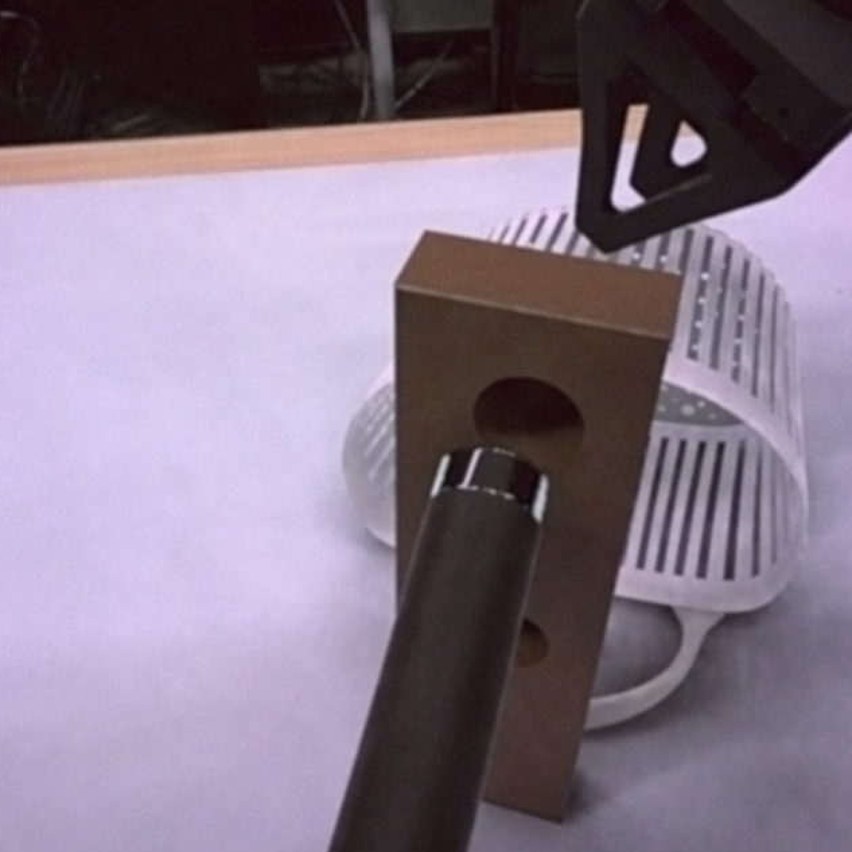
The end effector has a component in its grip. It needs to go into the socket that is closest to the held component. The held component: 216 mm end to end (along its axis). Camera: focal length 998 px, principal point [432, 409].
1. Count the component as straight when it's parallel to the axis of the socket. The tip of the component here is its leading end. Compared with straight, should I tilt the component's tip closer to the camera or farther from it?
Farther from the camera.
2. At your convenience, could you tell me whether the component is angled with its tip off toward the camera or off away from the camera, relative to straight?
Toward
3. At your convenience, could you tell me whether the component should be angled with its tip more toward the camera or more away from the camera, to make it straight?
Away
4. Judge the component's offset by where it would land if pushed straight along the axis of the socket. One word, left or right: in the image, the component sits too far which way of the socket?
left
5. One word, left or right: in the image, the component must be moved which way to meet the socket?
right
